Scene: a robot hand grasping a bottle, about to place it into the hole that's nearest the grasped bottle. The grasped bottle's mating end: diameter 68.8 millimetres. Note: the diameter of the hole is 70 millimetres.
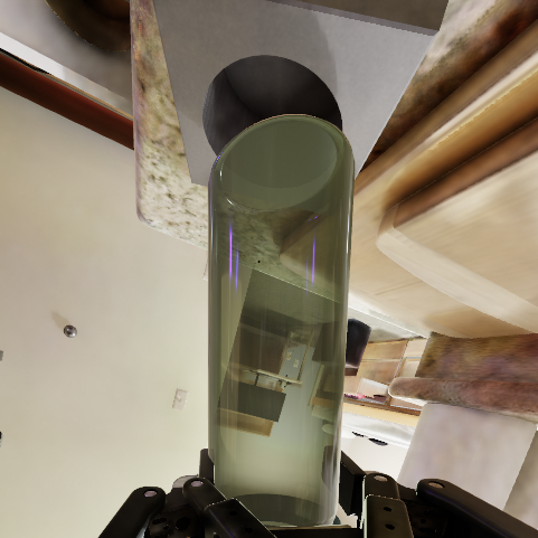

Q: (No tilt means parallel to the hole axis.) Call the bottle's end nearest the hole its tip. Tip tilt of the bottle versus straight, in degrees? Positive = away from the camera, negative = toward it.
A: +3°

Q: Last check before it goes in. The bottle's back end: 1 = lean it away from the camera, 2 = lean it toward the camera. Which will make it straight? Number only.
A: 1

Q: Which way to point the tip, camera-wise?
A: Toward the camera.

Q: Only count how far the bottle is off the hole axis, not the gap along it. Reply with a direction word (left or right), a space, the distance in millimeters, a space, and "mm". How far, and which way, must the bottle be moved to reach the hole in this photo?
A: left 8.3 mm

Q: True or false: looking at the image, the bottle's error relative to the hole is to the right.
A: True

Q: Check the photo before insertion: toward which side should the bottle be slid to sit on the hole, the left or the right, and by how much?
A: The left, 8.3 mm

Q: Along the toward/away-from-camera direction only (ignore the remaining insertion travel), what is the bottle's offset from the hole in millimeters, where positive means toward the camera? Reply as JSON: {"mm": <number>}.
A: {"mm": 7.2}

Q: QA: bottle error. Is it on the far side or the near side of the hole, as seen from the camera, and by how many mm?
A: Near side, 7.2 mm

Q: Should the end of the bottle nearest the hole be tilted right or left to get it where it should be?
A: right

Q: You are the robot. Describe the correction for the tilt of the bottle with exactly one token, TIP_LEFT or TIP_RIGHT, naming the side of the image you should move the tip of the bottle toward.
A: TIP_RIGHT
